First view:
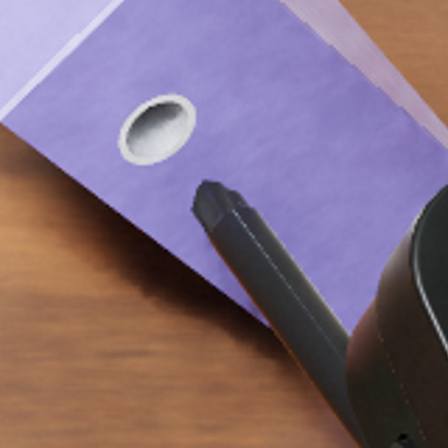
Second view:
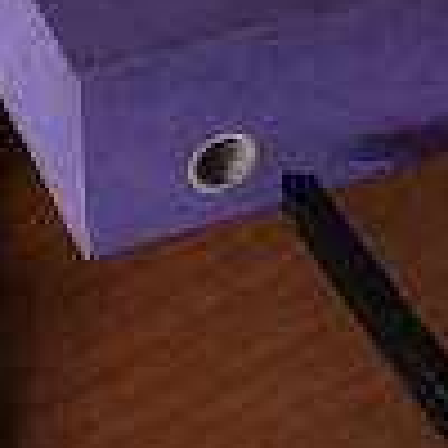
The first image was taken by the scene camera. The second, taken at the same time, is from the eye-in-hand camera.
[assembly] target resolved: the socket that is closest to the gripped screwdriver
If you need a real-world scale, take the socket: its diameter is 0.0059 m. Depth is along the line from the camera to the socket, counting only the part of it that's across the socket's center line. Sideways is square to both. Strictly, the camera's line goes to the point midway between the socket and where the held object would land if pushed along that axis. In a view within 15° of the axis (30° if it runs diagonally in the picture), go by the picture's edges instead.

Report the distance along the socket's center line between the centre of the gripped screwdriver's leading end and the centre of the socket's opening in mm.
4 mm

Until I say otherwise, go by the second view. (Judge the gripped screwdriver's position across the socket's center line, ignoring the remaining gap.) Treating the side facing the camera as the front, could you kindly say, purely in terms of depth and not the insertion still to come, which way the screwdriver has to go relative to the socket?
Toward the front

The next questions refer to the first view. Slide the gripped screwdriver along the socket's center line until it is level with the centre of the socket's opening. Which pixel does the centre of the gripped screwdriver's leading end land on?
[183, 160]

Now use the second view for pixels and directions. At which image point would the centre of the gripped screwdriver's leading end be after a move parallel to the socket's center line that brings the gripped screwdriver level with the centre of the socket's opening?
[270, 153]

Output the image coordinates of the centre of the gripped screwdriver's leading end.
[286, 176]

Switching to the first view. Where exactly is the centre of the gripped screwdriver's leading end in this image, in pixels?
[203, 185]

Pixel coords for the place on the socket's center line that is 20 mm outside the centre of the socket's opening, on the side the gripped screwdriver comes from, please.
[269, 274]

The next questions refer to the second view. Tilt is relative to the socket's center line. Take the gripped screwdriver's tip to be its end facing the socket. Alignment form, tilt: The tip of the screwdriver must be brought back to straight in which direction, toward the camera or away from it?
The tip must be brought back 2° away from the camera.

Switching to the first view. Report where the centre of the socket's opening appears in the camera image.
[157, 129]

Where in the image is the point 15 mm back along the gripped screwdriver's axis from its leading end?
[286, 298]

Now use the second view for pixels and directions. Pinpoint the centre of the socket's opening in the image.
[222, 162]

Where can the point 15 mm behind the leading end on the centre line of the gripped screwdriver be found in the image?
[362, 283]

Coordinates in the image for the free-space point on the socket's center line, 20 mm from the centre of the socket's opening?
[316, 304]

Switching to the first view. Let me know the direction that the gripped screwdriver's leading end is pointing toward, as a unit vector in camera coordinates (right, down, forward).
[-0.46, -0.65, 0.61]
